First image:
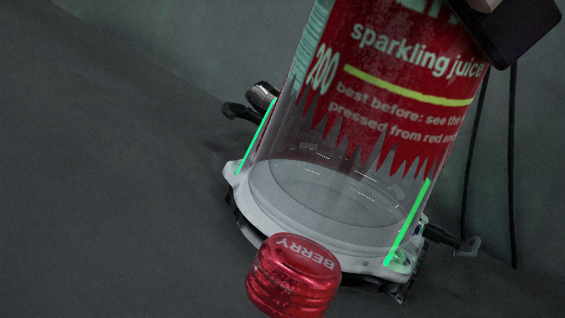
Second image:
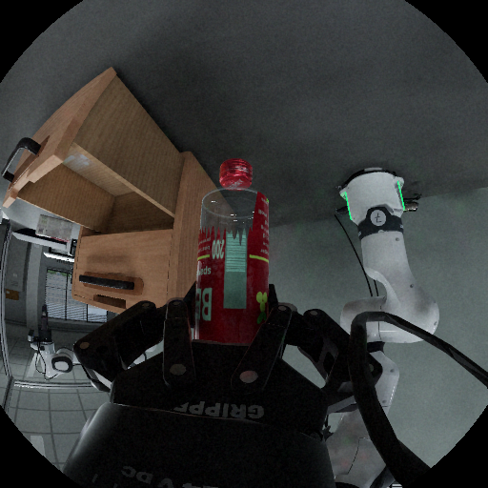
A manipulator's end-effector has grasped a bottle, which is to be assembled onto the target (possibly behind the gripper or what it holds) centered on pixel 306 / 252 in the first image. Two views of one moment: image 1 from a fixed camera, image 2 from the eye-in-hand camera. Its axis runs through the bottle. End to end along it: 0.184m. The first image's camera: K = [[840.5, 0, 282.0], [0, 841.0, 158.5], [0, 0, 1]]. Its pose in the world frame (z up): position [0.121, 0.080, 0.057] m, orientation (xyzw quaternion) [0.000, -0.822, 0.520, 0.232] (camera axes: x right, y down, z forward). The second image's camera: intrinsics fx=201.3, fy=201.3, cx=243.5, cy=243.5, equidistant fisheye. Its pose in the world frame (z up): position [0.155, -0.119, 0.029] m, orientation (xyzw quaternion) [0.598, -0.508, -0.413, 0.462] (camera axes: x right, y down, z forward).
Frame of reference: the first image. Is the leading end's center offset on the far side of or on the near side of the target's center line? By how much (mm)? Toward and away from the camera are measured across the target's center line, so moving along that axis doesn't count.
far side, 0.8 mm

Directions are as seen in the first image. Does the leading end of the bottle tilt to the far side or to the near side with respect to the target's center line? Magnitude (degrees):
far side, 1.7 degrees

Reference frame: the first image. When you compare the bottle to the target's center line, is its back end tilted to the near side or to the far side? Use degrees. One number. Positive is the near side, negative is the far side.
1.7

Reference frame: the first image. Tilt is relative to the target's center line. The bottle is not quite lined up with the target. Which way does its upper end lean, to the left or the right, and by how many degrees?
To the left, 2.8°

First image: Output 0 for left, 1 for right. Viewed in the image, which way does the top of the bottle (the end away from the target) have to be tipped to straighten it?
1
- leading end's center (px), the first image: (325, 214)
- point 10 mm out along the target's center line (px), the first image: (318, 226)
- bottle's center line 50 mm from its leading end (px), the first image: (386, 67)
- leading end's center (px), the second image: (235, 200)
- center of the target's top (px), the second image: (235, 185)
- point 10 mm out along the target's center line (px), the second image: (234, 195)
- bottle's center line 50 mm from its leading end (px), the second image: (232, 260)
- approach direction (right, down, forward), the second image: [0.02, -0.97, 0.23]
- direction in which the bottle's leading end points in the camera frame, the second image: [0.02, -0.96, 0.29]
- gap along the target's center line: 14.2 mm
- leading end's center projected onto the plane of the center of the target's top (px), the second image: (235, 185)
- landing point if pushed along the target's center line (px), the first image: (307, 251)

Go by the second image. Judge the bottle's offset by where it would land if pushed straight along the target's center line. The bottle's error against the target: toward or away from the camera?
Away

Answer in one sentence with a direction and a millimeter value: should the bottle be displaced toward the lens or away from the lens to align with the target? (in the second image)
It should be displaced 0.7 mm toward the lens.
